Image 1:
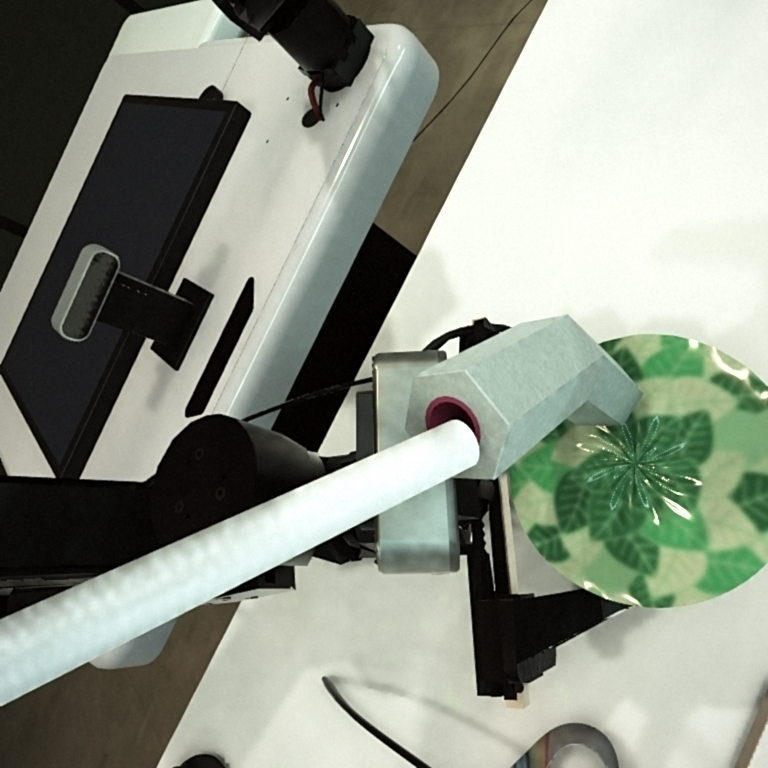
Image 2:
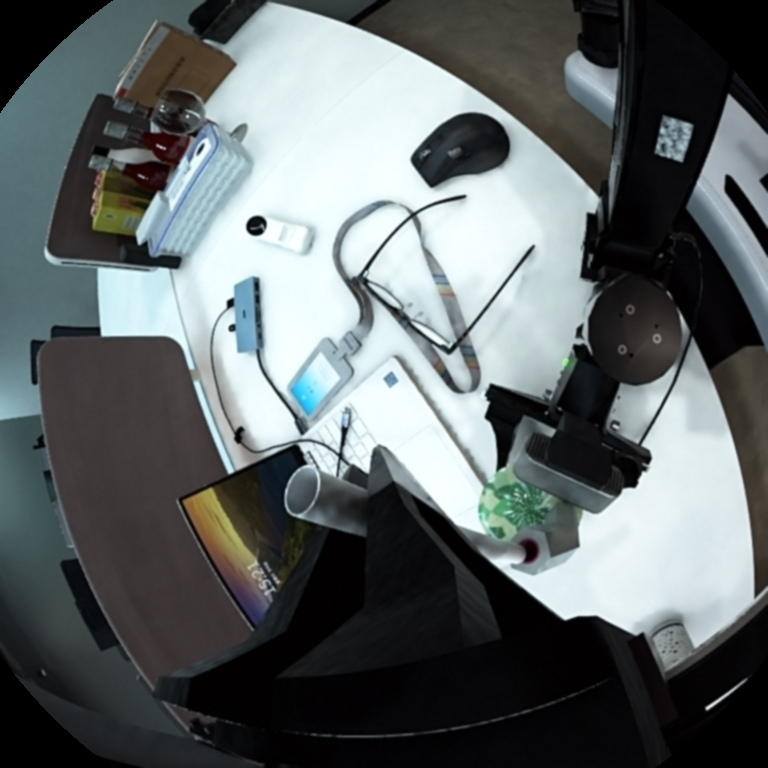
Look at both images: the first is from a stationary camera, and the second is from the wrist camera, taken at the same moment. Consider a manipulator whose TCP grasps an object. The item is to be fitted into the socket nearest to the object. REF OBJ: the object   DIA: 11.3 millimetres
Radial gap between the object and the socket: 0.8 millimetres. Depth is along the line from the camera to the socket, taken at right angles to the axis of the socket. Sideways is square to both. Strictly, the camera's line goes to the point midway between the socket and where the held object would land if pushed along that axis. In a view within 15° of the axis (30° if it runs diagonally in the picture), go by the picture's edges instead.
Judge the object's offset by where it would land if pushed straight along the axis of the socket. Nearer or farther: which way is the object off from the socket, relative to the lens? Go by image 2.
Farther

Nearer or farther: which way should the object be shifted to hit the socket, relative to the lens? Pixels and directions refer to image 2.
Nearer

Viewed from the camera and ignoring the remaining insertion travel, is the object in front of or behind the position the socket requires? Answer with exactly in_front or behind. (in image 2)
behind

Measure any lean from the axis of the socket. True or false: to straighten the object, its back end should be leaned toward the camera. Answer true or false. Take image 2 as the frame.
false

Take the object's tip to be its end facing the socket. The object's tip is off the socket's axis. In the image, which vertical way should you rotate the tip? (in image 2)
Up

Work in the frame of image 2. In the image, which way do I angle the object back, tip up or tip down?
Tip up

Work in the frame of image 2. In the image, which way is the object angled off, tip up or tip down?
Tip down
